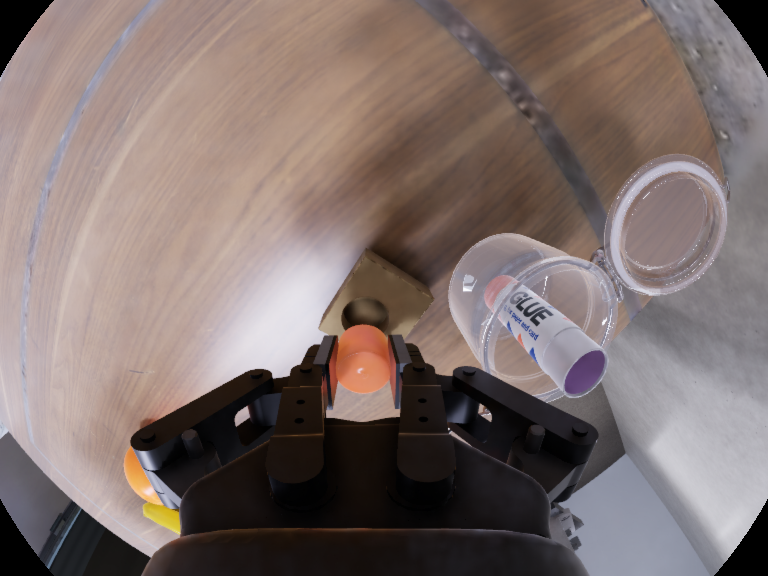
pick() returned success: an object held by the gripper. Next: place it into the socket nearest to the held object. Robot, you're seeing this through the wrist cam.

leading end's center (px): [363, 346]
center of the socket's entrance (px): [365, 319]
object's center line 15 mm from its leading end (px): [363, 362]
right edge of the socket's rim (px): [389, 320]
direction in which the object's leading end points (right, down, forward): [-0.06, -0.35, 0.93]
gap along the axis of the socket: 17.7 mm
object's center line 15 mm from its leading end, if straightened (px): [362, 361]
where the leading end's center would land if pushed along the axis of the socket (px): [363, 331]

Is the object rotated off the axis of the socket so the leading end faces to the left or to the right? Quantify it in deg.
1° left

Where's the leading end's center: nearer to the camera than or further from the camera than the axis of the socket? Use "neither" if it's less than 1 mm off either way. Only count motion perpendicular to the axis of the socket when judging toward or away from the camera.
further

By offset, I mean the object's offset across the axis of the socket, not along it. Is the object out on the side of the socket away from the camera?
Yes

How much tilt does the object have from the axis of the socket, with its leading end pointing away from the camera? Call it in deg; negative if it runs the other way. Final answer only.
-1

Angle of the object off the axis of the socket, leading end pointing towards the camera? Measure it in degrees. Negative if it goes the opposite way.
1
